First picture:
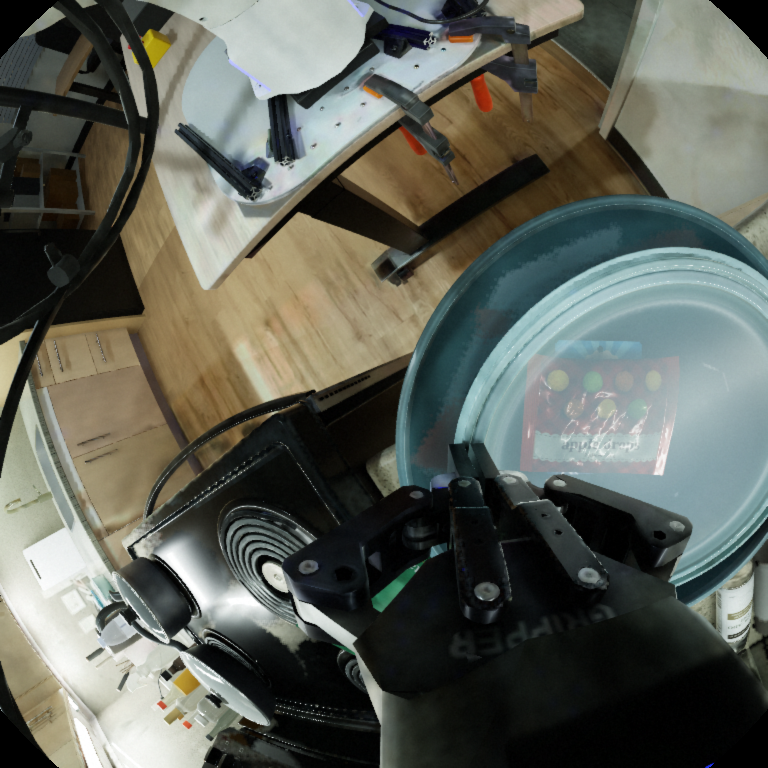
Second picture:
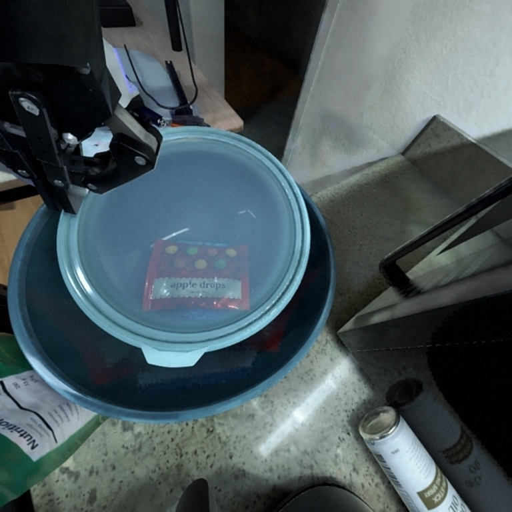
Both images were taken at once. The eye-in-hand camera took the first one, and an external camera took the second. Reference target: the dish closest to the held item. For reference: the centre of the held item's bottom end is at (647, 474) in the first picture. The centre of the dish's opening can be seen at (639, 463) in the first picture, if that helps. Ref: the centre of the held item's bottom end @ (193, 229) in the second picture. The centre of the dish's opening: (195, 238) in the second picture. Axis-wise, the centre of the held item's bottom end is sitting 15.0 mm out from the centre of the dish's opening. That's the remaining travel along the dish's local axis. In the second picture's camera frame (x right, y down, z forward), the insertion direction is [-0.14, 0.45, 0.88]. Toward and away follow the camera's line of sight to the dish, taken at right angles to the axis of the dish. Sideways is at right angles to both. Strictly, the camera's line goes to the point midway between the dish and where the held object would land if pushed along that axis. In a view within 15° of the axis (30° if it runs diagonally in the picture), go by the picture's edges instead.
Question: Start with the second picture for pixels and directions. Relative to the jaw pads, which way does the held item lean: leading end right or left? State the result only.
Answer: right
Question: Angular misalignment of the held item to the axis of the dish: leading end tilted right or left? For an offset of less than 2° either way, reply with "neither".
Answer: right
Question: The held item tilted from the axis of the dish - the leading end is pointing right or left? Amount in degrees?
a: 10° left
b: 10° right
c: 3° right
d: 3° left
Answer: c
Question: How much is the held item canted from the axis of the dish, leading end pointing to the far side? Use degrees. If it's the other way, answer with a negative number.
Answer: 10
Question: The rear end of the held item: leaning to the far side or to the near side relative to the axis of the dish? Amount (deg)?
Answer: 10° to the near side
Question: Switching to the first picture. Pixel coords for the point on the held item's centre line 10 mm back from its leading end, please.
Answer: (652, 486)
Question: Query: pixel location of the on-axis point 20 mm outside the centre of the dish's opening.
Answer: (650, 478)
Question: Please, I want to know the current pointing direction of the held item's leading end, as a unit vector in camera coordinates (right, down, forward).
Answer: [0.36, -0.38, 0.85]
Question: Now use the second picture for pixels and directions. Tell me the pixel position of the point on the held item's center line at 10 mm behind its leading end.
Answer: (192, 225)
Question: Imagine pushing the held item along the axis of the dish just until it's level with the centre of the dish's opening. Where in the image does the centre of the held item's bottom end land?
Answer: (195, 238)
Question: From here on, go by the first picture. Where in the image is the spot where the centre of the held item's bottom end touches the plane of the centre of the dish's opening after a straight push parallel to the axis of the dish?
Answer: (640, 463)
